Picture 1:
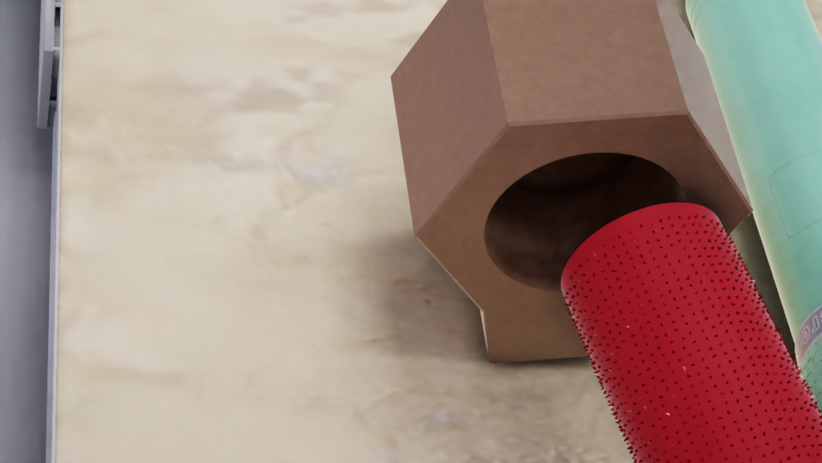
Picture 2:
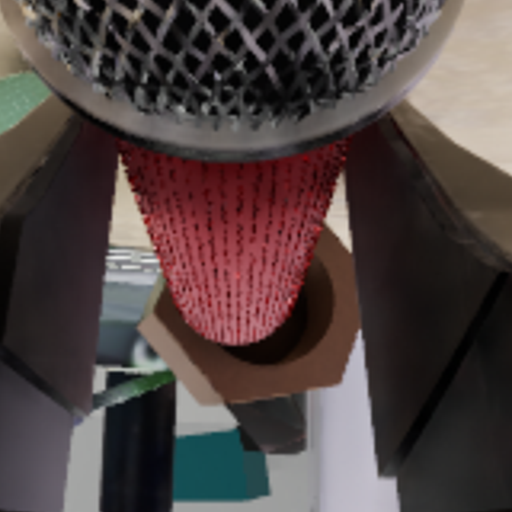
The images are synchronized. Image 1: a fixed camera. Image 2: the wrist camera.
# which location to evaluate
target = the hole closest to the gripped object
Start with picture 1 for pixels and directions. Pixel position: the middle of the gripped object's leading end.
(640,255)
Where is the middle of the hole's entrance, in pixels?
(585,224)
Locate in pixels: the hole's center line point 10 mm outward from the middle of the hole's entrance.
(593,259)
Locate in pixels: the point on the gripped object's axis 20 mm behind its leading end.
(674,327)
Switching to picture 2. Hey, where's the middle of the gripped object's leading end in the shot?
(234,286)
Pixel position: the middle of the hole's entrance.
(267,298)
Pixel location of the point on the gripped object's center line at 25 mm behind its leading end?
(234,271)
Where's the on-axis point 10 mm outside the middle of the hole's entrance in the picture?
(275,294)
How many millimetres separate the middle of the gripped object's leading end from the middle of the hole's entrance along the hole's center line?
6.0 mm
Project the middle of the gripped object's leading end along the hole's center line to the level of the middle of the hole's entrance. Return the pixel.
(231,289)
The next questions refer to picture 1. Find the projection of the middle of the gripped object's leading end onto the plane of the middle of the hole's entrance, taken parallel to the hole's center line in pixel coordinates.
(634,235)
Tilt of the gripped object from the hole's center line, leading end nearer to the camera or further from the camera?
nearer
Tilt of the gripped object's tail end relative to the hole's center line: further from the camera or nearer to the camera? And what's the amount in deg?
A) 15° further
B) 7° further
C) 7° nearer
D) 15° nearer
B
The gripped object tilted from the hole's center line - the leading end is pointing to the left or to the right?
left
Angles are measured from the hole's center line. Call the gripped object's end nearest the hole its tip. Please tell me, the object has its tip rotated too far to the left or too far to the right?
Too far to the left.
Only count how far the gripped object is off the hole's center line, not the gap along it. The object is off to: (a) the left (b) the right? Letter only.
b
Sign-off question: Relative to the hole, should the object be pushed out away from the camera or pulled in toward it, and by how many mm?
In toward the camera, 7.3 mm
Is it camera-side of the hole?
No.
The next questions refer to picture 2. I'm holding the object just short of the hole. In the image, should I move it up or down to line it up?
down
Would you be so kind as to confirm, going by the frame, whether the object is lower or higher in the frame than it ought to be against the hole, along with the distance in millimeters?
Higher, 2.6 mm
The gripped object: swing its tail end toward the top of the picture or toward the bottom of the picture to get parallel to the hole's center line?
down
